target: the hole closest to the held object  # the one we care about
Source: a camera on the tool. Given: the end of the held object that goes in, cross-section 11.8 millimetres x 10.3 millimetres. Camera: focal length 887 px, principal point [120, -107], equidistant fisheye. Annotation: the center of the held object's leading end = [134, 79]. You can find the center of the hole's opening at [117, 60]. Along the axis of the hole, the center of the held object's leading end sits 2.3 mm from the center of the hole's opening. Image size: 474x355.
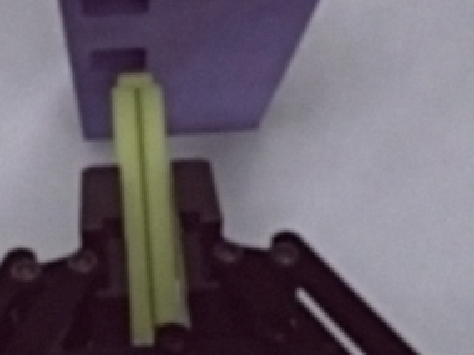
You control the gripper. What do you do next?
Shift the held object 3.3 mm left and 6.6 mm toward the camera. Then slide it straight in.
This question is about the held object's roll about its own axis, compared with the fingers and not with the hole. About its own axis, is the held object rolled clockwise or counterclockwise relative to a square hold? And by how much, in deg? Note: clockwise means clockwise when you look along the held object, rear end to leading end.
0 degrees
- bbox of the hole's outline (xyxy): [87, 47, 147, 72]
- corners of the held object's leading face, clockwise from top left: [117, 73], [151, 71], [150, 85], [118, 87]
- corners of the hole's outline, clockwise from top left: [87, 50], [147, 47], [146, 69], [90, 72]
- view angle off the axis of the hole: 70 degrees
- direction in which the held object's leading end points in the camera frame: [-0.06, -0.87, 0.50]
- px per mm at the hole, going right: 4.8
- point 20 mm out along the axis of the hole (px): [123, 152]
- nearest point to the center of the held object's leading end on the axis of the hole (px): [118, 70]
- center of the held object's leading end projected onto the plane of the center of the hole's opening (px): [133, 69]
